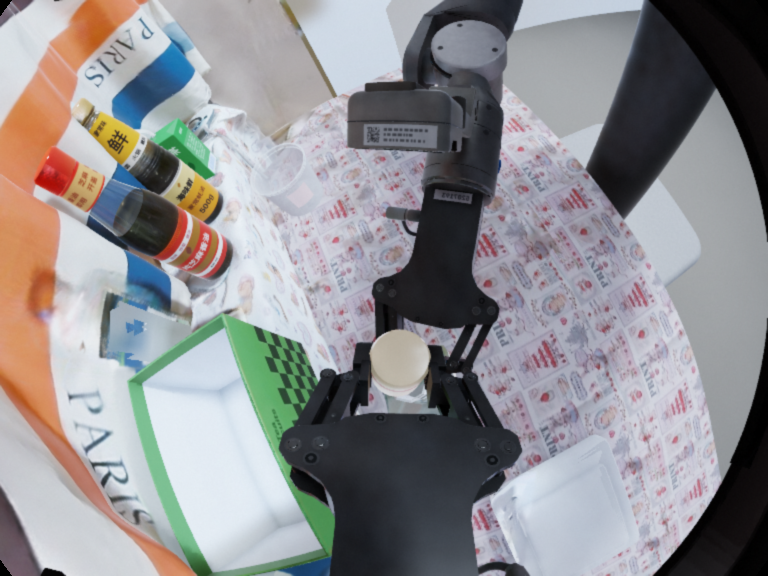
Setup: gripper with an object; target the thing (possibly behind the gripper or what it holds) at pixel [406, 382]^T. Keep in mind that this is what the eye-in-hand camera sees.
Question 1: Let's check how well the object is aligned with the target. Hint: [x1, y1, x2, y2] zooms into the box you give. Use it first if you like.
[340, 290, 470, 420]
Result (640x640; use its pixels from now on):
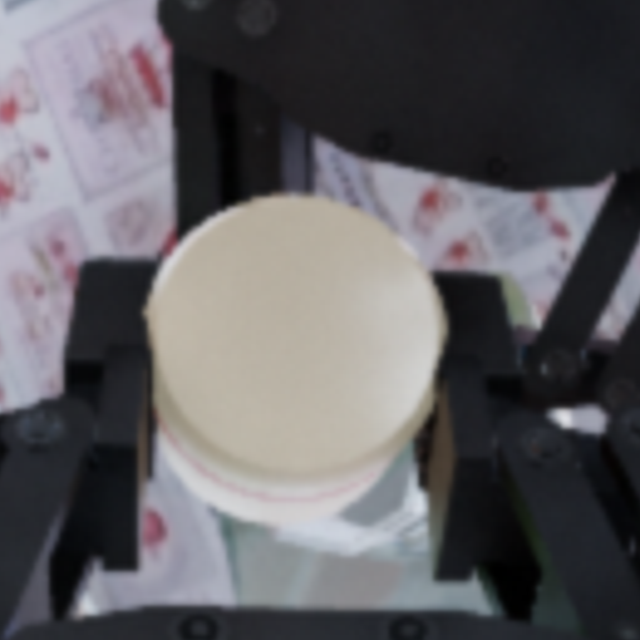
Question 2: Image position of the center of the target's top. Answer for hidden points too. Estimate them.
x=329, y=455
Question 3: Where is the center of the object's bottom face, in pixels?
x=279, y=399
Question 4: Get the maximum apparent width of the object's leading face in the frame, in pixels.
254
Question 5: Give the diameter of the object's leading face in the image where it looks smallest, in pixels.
245
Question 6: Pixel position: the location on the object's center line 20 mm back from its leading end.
x=290, y=358
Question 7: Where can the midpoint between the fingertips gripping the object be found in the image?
x=287, y=305
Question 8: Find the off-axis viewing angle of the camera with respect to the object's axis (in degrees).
13
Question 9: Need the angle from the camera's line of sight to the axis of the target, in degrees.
11
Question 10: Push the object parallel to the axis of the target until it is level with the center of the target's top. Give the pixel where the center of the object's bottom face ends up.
x=289, y=400
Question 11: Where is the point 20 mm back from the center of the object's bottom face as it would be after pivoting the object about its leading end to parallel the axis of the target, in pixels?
x=239, y=394
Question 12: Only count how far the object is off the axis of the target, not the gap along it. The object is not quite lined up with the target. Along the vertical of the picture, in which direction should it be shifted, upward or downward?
Downward
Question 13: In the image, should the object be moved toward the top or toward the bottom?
Bottom
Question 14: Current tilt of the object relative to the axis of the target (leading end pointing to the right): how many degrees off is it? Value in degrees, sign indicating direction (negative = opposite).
-15
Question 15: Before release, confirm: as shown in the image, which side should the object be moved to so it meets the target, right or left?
Right
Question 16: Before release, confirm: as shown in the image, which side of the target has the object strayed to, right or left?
Left
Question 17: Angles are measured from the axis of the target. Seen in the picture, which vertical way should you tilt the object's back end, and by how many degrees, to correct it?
Down, 11°
